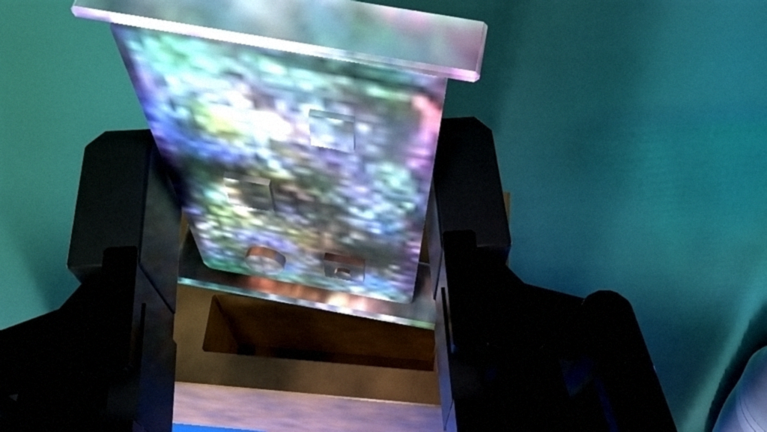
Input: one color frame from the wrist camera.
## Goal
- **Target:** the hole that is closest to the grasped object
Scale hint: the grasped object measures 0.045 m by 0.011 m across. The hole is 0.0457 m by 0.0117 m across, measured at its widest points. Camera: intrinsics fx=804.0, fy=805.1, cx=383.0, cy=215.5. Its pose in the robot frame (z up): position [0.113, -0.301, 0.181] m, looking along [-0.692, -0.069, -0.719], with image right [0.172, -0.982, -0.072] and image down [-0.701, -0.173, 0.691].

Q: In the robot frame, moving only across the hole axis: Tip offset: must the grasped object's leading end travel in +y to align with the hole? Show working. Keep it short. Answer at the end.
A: Move right ≈ 0.3 mm, along [0.23, -0.93, -0.28]
Move away from the camera ≈ -1.6 mm, along [0.28, 0.33, -0.90]
y: 0.3 × -0.93 + -1.6 × 0.33 = -0.8 mm
Answer: no
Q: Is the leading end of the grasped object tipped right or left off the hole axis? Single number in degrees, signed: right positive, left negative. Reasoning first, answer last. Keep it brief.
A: Leading end at (311, 276)
50 mm back along its center line: (289, 95)
If it were straight, that would be at (277, 106)
The difference has a component of 13.6 px right
At about 9.02 px/mm, that's 13.6 / 9.02 = 1.5 mm
Its rear end leans asin(1.5 / 50) = 2° that way, so its leading end points left
Answer: -2
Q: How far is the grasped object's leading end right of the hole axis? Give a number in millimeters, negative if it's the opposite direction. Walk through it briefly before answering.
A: Leading end at (311, 276), hole at (324, 332)
Gap along the axis ≈ 24.6 mm
Pushed straight in, it lands at (321, 324)
Its miss has a component of 1.5 px left
Scale that way ≈ 5.19 px/mm
Offset = 1.5 / 5.19 = 0.3 mm
Answer: -0.3
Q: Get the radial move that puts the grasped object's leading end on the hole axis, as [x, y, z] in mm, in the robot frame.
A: [-0.4, -0.8, 1.4]
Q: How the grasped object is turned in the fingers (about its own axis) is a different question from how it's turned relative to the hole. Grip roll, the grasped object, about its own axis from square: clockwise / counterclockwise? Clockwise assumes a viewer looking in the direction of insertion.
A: clockwise
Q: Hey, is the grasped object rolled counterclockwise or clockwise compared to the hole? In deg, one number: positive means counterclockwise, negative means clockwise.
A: -5
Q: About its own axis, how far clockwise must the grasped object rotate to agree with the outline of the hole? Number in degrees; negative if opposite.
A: -5
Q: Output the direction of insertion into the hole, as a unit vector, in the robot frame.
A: [-0.93, -0.13, -0.34]
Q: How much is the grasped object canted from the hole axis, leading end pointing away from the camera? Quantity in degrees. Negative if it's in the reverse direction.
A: -1
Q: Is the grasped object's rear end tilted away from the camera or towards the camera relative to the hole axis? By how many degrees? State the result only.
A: away, 1°
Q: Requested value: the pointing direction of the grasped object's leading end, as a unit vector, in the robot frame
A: [-0.95, -0.11, -0.31]
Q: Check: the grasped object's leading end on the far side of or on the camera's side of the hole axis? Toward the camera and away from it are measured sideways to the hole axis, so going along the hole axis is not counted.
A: far side
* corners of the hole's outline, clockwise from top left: (212, 293), (444, 313), (440, 372), (201, 351)
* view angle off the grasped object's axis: 24°
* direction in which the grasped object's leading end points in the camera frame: [-0.03, 0.47, 0.88]
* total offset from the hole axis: 1.6 mm
